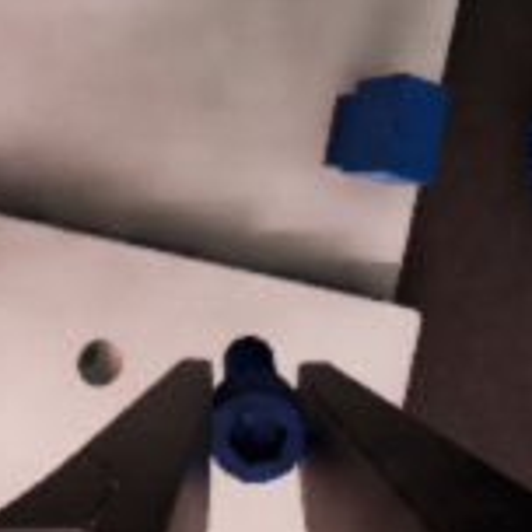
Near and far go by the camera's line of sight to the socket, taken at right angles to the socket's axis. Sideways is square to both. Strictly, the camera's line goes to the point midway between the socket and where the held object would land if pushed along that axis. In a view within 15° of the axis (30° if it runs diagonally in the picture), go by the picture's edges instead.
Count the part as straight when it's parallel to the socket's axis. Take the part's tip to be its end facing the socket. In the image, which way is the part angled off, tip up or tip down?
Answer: Tip up
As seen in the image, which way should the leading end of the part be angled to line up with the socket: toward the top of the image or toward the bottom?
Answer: bottom
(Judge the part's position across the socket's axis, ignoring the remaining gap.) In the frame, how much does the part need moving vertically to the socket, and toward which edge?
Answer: 12 mm, toward the bottom edge
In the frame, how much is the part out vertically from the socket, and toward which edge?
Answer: 12 mm, toward the top edge
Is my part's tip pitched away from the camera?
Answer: Yes.
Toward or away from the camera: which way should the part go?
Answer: Toward the camera
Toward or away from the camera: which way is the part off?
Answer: Away from the camera
